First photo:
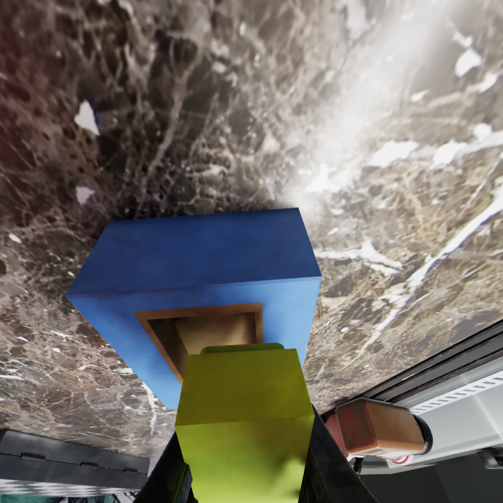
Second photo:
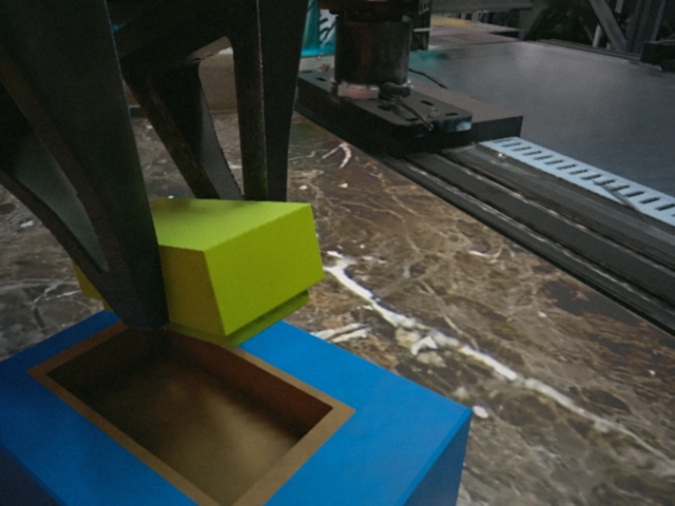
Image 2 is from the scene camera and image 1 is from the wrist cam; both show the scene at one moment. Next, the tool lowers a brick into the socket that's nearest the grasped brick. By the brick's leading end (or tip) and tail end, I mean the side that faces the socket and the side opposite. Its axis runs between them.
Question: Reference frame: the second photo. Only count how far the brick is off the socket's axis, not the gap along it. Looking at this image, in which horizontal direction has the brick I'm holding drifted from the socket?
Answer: To the right.
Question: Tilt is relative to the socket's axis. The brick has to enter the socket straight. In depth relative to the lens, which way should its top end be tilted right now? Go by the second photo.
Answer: Toward the lens
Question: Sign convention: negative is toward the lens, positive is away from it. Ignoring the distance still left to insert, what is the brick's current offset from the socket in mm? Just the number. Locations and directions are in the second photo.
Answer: 11.2
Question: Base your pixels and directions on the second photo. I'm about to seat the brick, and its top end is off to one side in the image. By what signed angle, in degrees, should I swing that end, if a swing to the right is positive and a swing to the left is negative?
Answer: 7.5°
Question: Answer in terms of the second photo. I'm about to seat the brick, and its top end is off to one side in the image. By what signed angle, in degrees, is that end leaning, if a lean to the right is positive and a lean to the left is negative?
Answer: -7.5°
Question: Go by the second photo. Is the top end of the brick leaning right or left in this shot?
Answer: Left.
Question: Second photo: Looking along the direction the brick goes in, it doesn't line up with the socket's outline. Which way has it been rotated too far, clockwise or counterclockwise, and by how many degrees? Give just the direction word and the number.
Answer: clockwise 3.2
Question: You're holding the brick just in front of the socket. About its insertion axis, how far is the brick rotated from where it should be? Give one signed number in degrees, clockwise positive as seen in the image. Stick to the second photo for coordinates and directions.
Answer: +3.2°
